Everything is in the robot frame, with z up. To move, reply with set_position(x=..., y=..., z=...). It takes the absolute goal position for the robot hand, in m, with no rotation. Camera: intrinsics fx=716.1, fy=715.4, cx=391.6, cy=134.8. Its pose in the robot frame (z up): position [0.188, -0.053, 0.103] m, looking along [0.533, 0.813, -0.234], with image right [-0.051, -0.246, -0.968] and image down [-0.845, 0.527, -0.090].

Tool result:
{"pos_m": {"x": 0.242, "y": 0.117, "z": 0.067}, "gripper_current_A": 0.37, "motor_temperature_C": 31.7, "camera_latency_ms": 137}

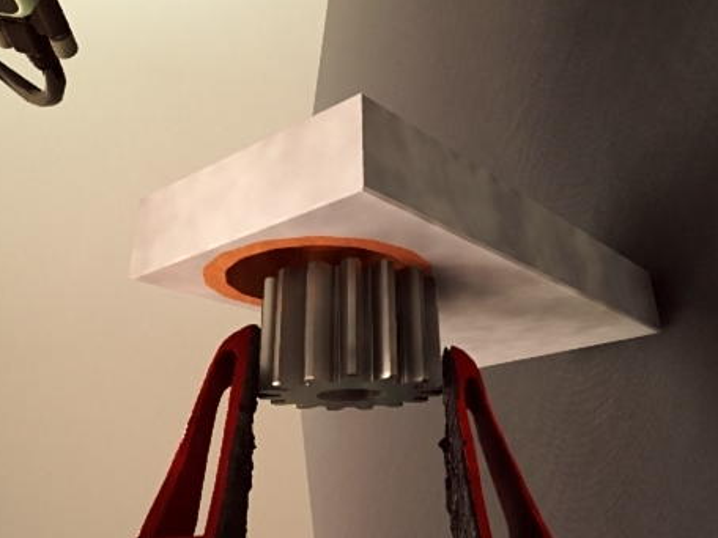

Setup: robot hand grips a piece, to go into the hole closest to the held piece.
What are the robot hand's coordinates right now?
{"x": 0.242, "y": 0.117, "z": 0.067}
